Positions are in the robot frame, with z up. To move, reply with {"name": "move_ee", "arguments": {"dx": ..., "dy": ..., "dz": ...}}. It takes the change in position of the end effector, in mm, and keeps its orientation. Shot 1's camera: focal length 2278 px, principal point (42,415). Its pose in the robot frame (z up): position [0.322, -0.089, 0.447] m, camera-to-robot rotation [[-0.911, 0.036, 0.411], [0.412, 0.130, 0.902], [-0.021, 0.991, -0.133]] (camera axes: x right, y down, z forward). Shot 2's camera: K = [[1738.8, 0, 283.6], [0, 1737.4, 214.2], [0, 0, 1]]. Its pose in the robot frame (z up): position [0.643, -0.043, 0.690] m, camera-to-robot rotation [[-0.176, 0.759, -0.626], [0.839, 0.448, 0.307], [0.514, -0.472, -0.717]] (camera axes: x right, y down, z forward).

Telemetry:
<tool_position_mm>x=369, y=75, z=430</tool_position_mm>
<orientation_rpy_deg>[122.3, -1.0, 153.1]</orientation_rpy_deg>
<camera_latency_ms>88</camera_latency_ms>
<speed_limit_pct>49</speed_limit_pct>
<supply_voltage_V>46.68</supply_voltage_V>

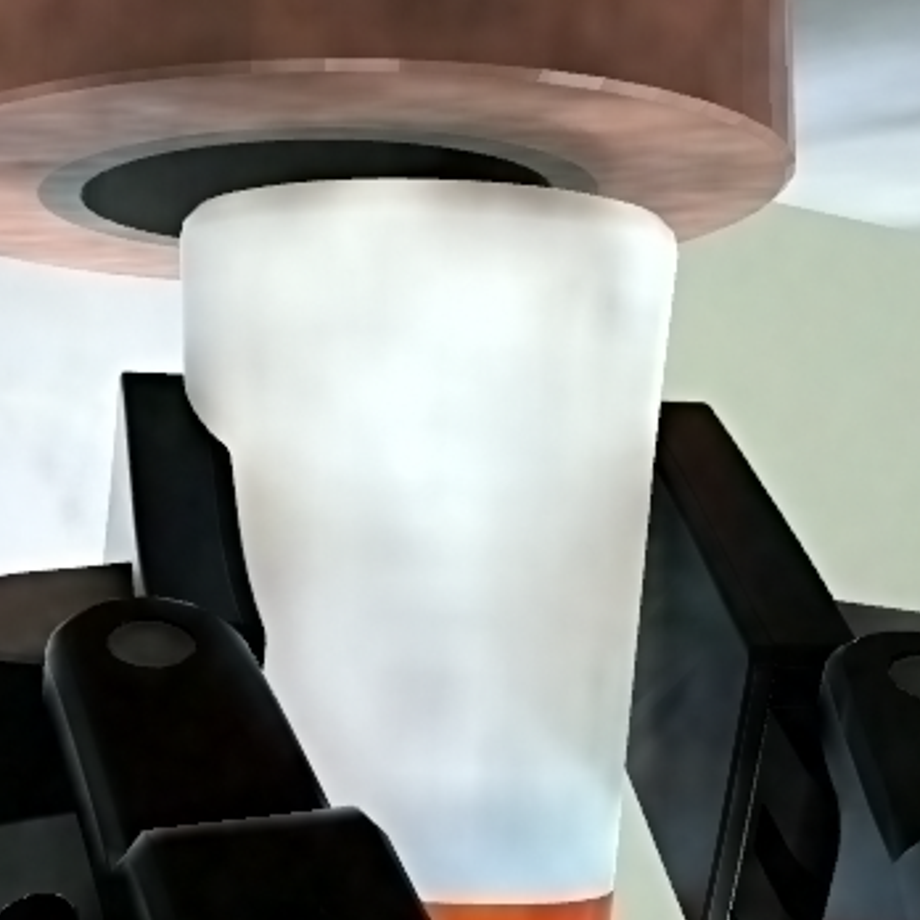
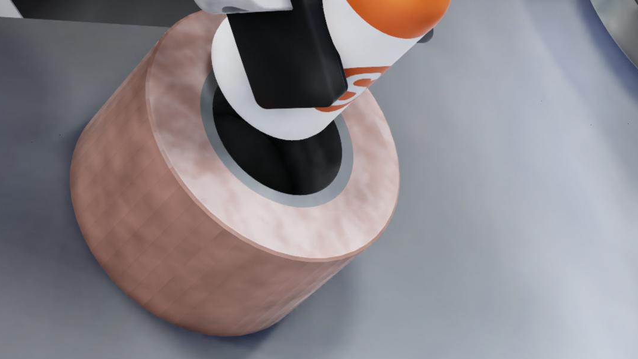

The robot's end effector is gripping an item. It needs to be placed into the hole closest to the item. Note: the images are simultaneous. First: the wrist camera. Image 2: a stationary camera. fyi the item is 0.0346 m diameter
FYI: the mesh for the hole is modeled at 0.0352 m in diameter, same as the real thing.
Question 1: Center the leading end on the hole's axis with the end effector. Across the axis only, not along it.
{"name": "move_ee", "arguments": {"dx": 10, "dy": 6, "dz": 0}}
